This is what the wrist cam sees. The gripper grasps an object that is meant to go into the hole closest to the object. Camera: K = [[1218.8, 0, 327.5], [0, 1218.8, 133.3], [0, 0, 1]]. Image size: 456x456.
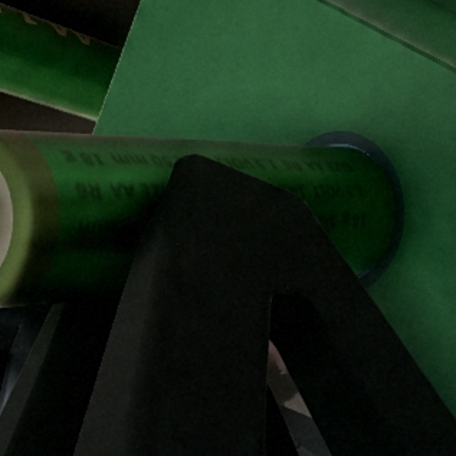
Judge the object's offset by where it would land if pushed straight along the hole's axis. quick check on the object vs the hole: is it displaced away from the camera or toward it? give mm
toward the camera, 1.6 mm

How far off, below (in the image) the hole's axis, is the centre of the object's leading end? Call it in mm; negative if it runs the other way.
-0.2

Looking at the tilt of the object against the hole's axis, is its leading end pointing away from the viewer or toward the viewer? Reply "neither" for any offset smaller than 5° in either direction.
neither

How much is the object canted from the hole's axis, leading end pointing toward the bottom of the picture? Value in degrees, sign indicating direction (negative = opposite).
-2

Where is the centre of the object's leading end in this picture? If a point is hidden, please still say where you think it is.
[345, 211]

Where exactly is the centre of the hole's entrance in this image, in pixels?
[336, 213]

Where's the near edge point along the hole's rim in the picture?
[393, 215]

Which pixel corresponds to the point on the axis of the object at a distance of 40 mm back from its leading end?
[60, 217]

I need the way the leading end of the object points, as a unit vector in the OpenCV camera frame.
[0.61, 0.04, 0.79]

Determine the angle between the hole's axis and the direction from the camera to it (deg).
38°

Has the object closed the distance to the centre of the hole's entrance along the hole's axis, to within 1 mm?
Yes

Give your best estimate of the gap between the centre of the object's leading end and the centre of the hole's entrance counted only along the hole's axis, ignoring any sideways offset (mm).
0.4 mm

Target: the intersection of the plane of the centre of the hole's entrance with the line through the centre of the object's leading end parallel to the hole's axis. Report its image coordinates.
[347, 211]
